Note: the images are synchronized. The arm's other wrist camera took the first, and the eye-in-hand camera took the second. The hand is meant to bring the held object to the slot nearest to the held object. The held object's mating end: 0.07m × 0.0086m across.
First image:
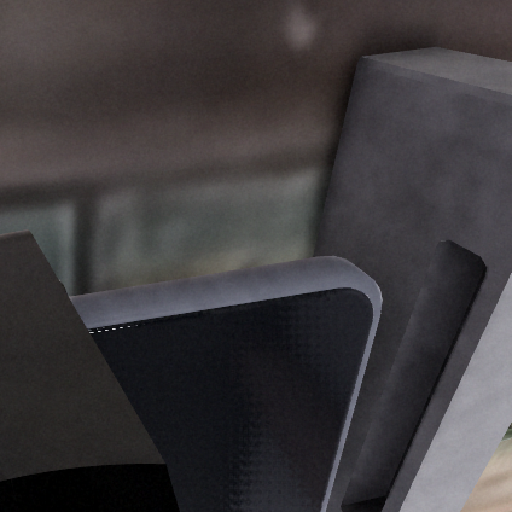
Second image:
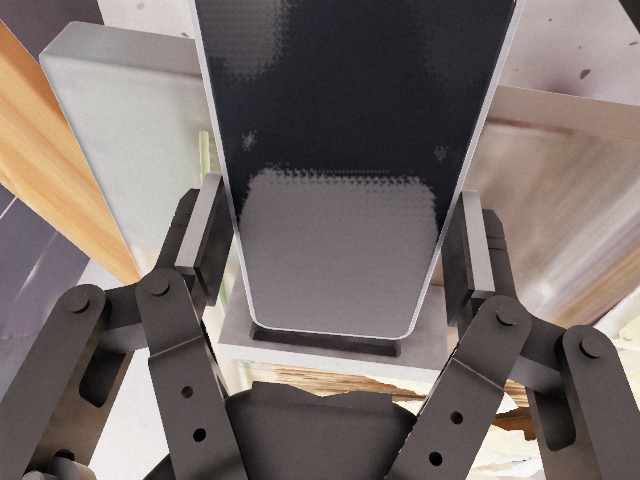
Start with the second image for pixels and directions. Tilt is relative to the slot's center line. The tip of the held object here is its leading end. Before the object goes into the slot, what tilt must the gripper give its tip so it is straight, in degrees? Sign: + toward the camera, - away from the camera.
-5°

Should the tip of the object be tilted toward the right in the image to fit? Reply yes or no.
no

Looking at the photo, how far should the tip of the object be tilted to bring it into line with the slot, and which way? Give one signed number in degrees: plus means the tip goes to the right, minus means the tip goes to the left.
-2°

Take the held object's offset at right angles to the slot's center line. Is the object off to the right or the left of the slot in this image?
The right

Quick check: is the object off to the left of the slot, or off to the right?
It's off to the right.
